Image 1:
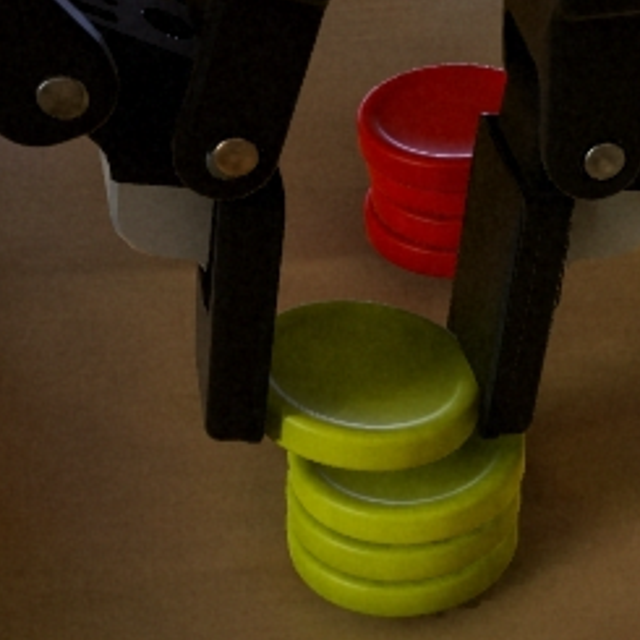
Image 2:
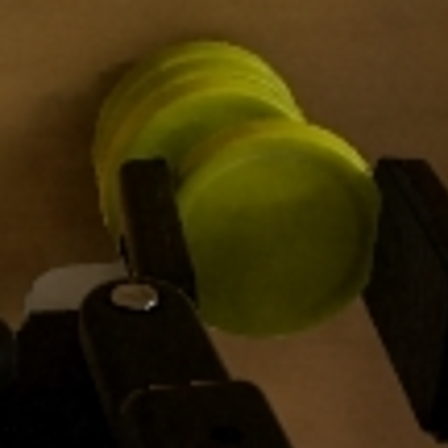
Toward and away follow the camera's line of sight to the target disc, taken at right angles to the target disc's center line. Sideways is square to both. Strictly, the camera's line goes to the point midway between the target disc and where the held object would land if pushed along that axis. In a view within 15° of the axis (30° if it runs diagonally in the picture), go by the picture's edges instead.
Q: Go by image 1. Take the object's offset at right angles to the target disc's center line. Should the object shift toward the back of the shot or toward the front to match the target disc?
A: Toward the front
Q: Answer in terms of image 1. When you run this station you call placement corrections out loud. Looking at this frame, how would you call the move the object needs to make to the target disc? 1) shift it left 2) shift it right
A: 2
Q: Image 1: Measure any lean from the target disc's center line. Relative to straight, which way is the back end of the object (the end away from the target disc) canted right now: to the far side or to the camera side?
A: Far side
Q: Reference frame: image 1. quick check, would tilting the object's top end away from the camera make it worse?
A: yes
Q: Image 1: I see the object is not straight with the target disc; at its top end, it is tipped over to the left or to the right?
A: It is tipped to the right.
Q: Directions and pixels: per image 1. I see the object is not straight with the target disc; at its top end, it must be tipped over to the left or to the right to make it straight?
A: It must be tipped to the left.
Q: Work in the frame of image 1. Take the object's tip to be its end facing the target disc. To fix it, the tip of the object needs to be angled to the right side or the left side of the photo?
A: It needs to be angled to the right side.
